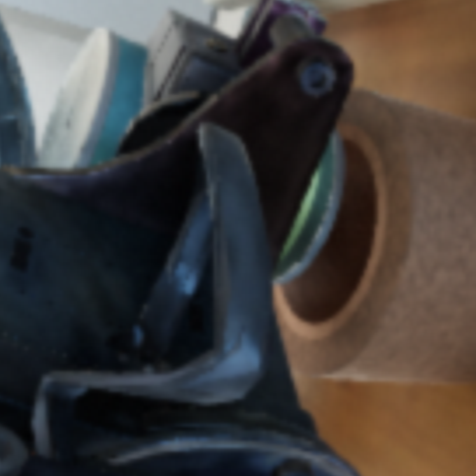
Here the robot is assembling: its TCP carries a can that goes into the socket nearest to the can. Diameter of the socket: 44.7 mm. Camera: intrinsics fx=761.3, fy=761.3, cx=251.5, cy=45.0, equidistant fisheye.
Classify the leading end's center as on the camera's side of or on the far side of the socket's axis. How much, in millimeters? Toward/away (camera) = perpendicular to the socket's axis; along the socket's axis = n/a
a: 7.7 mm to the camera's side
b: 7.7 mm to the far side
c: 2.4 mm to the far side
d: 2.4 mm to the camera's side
b
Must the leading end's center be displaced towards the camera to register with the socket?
Yes
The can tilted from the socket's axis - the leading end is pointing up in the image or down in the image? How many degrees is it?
Down, 5 degrees
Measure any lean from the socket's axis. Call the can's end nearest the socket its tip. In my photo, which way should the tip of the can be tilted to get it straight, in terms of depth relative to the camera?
Toward the camera
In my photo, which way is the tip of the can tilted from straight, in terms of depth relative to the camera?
Away from the camera
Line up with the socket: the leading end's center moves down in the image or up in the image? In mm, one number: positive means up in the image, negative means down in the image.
-6.0
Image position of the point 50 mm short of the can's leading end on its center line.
[98, 133]
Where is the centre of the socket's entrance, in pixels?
[322, 230]
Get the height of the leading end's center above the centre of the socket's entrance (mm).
6.0 mm
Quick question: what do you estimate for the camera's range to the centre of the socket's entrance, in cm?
18.1 cm
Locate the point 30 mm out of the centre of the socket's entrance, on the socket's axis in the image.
[205, 207]
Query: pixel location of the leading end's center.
[290, 198]
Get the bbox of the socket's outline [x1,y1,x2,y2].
[277, 137, 376, 324]
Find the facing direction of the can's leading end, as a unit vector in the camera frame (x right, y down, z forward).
[0.85, 0.36, 0.39]
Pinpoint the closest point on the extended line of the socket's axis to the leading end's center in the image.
[300, 226]
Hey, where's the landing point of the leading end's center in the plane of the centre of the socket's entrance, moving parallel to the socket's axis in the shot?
[312, 203]
